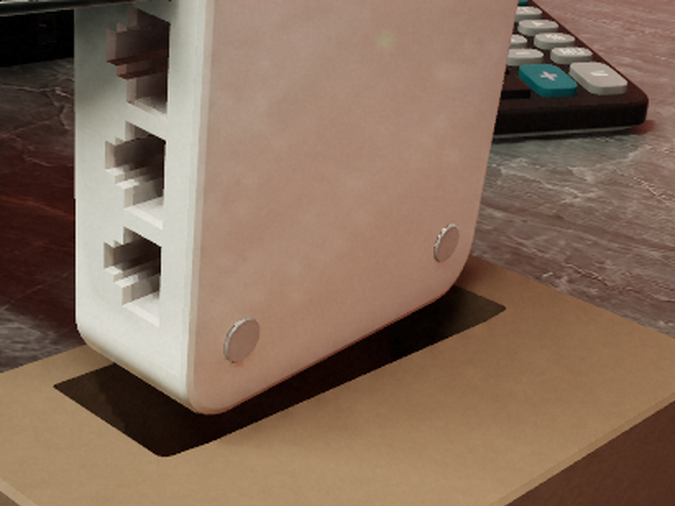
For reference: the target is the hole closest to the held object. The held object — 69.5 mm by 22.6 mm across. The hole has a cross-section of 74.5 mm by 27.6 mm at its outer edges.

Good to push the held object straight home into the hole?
No. Swing the held object's rear end 5 degrees left and 4 degrees to the far side, pivoting on its leading end. Twist it 7 degrees clockwise, as seen from its rear end. Shift the held object 1.9 mm right and 1.9 mm to the near side. Then slide it straight in.
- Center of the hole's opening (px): (303, 344)
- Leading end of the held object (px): (292, 324)
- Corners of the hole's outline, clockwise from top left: (49, 386), (401, 261), (512, 309), (167, 461)
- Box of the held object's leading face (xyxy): [97, 247, 452, 425]
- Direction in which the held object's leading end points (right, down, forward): [-0.19, 0.83, 0.53]
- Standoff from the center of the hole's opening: 2.6 mm
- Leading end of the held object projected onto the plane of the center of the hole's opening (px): (291, 338)
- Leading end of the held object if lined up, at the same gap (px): (304, 329)
